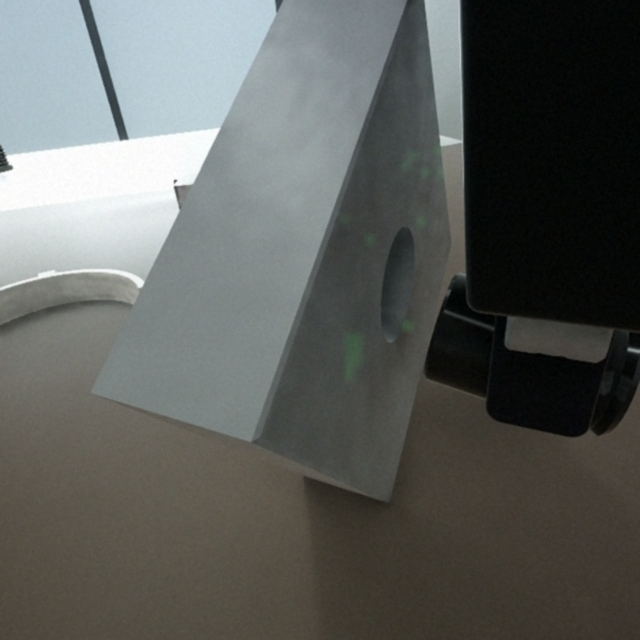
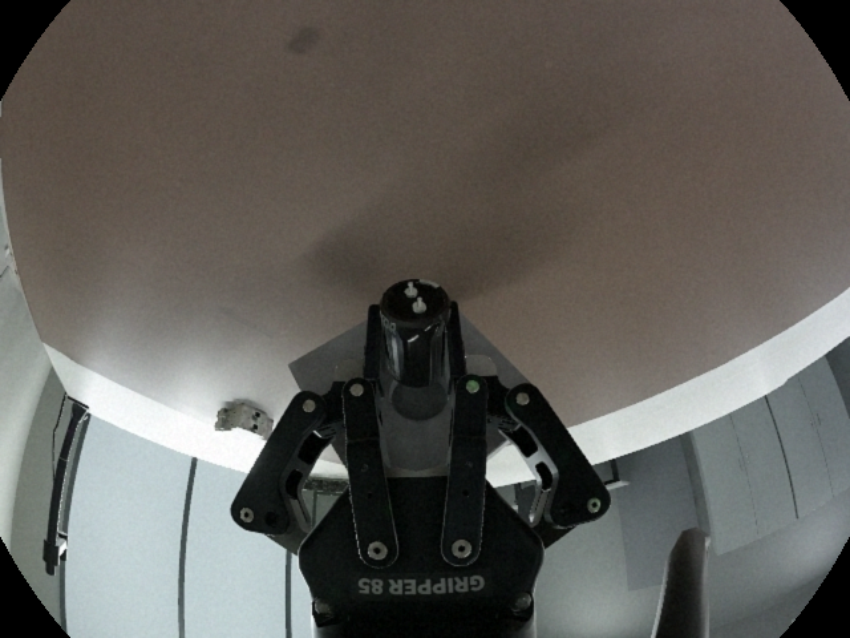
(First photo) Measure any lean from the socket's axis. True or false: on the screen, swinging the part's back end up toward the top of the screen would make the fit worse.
False
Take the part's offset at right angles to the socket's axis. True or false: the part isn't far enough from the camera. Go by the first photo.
False
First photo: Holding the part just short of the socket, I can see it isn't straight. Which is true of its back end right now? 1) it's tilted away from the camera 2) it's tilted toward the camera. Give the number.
1
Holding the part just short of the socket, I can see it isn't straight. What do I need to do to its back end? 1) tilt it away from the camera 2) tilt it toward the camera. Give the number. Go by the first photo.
2
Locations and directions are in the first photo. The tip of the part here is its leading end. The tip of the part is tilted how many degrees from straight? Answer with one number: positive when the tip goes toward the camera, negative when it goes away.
+4°
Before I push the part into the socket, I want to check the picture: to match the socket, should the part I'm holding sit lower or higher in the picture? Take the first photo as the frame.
higher
